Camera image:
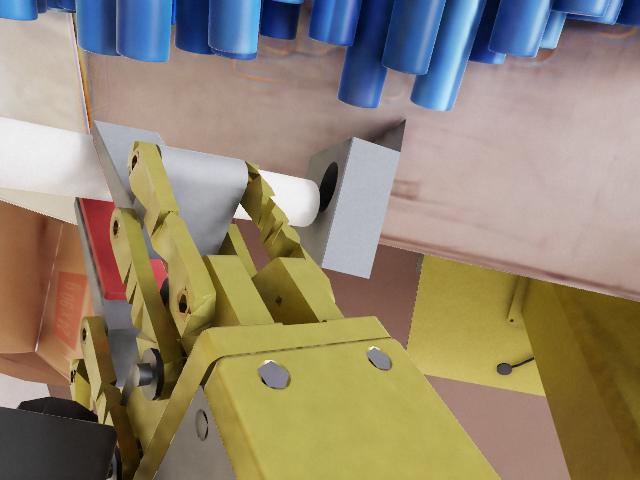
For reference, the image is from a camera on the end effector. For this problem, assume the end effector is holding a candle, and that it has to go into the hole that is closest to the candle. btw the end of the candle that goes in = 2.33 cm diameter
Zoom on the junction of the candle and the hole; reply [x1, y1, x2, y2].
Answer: [260, 120, 400, 260]
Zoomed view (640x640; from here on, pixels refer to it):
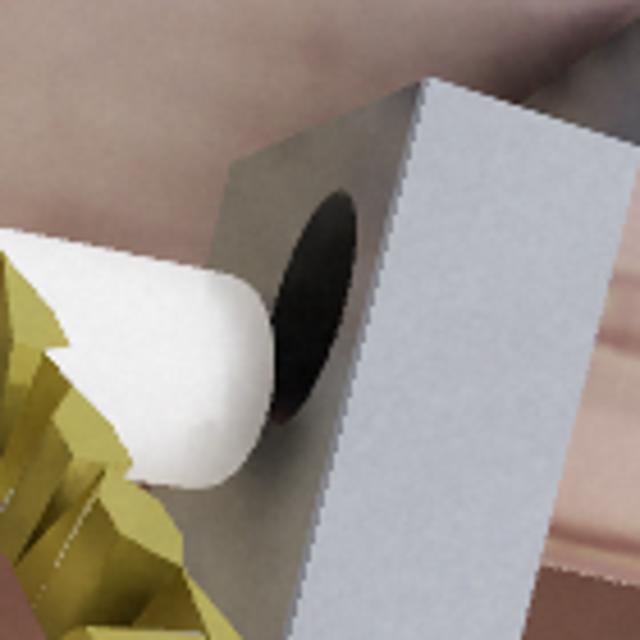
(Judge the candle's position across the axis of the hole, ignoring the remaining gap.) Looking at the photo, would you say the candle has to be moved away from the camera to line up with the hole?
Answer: No
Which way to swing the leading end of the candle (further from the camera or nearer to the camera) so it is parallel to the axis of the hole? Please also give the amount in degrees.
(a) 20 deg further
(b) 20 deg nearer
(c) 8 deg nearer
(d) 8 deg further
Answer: b
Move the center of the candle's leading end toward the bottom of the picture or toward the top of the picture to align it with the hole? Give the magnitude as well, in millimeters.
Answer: 11 mm up
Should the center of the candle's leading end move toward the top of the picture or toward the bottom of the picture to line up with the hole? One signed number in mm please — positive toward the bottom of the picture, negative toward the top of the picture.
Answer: -11
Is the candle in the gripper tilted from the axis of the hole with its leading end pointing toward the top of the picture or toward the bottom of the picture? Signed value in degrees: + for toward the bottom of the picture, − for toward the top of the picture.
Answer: -4
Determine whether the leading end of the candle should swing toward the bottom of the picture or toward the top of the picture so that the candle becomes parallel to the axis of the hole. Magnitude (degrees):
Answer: 4 deg down
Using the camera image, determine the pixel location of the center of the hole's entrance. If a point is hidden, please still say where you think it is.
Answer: (307, 307)
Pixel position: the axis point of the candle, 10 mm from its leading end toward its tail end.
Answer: (138, 369)
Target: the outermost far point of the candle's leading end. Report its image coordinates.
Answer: (159, 367)
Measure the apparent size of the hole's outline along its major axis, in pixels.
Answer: 245
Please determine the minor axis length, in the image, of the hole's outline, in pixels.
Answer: 68
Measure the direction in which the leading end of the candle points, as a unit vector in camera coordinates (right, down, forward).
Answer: [0.80, 0.09, 0.59]
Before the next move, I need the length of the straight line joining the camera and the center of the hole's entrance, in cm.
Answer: 23.3 cm
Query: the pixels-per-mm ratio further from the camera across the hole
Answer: 2.6
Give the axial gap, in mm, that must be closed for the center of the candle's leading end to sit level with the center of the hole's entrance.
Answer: 7 mm
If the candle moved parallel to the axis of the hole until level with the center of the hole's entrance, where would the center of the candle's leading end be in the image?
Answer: (271, 398)
